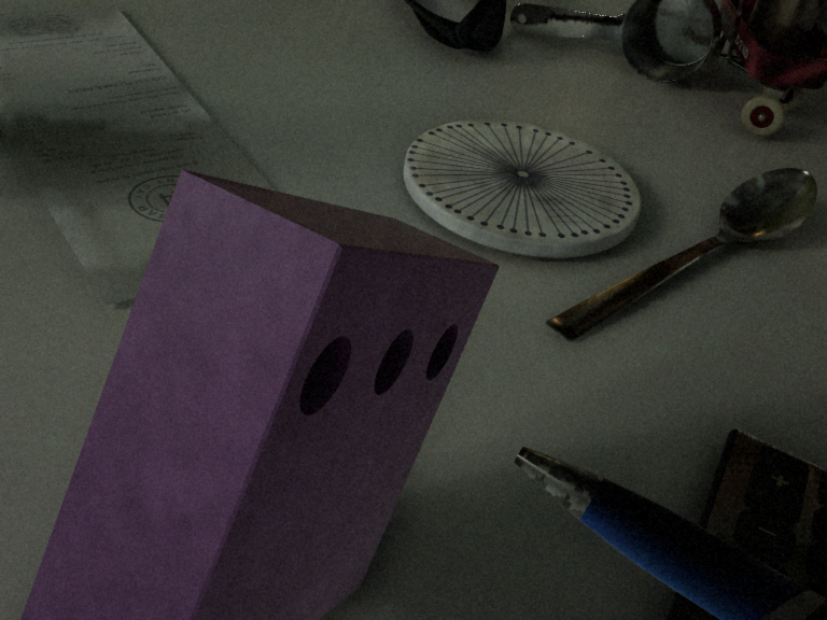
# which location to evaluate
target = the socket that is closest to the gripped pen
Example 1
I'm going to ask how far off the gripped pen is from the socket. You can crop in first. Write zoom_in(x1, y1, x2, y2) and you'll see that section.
zoom_in(310, 140, 790, 620)
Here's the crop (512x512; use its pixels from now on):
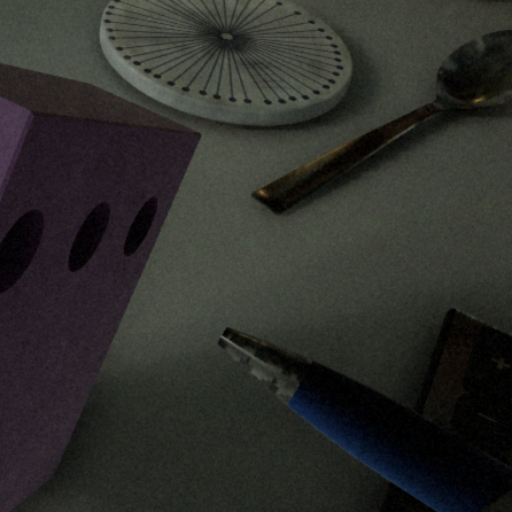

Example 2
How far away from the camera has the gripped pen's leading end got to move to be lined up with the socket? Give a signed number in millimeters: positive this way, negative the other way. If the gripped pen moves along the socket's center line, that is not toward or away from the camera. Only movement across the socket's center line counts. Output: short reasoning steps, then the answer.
Leading end at (222, 335), socket at (89, 237)
Gap along the axis ≈ 27.0 mm
Pushed straight in, it lands at (85, 262)
Its miss has a component of 8.0 px away from the camera
Scale that way ≈ 1.77 px/mm
Offset = 8.0 / 1.77 = 4.5 mm
Answer: -4.5

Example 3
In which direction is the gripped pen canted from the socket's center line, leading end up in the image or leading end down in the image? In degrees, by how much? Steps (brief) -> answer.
Leading end at (222, 335)
30 mm back along its center line: (388, 437)
If it were straight, that would be at (395, 426)
The difference has a component of 13.1 px down in the image
At about 6.45 px/mm, that's 13.1 / 6.45 = 2.0 mm
Its back end leans asin(2.0 / 30) = 4° that way, so its leading end points up in the image
Answer: up, 4°

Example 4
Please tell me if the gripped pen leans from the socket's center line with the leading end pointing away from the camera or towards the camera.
towards

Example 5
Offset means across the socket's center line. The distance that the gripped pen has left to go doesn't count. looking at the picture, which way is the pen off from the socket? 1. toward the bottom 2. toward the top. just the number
1

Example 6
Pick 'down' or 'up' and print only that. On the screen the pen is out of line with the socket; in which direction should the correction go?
up
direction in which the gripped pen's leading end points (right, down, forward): [-0.83, -0.49, 0.26]
